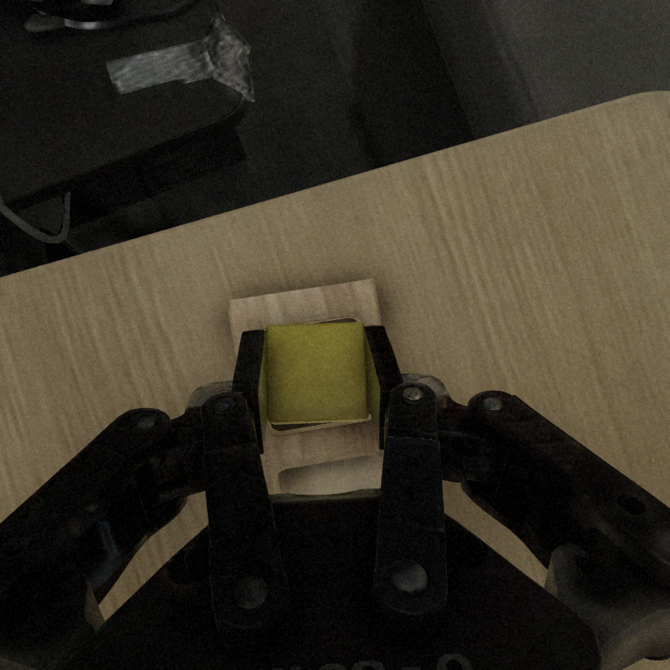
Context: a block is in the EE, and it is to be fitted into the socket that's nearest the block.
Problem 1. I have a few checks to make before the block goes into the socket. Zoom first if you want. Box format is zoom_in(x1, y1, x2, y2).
zoom_in(220, 290, 420, 490)
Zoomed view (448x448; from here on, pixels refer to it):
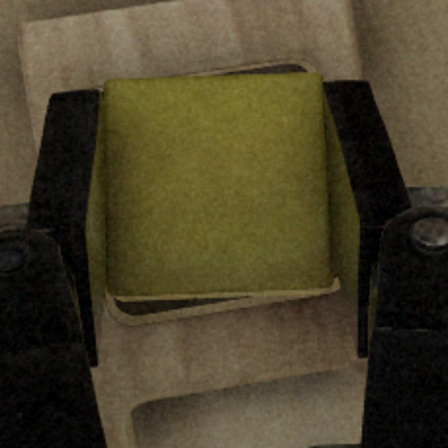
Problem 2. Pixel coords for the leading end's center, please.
(217, 196)
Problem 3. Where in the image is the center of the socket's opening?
(213, 191)
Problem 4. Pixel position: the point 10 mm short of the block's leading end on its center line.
(217, 188)
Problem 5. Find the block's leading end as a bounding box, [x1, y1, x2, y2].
[112, 94, 324, 302]
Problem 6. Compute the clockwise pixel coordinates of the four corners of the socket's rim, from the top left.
(71, 91), (317, 54), (354, 291), (107, 331)
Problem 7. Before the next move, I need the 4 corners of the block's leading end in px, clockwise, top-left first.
(112, 101), (314, 94), (324, 294), (115, 302)
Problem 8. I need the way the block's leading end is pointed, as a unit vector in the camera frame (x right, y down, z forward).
[-0.03, 0.20, 0.98]
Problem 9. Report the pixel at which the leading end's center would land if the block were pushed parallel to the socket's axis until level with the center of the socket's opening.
(216, 194)
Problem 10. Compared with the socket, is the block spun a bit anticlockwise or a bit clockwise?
clockwise
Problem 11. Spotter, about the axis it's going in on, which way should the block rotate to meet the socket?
Counterclockwise
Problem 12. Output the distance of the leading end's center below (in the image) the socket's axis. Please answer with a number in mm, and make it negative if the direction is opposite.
0.4
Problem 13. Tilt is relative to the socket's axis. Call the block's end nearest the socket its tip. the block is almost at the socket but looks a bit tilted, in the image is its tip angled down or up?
its tip is angled down.
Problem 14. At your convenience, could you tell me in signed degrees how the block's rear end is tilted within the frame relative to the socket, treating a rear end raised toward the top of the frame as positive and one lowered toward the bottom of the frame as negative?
+9.0°
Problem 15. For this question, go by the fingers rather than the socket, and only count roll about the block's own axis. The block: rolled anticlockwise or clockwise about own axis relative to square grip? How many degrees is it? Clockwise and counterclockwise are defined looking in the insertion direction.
1.0° clockwise
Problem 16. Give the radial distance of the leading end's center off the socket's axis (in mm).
0.7
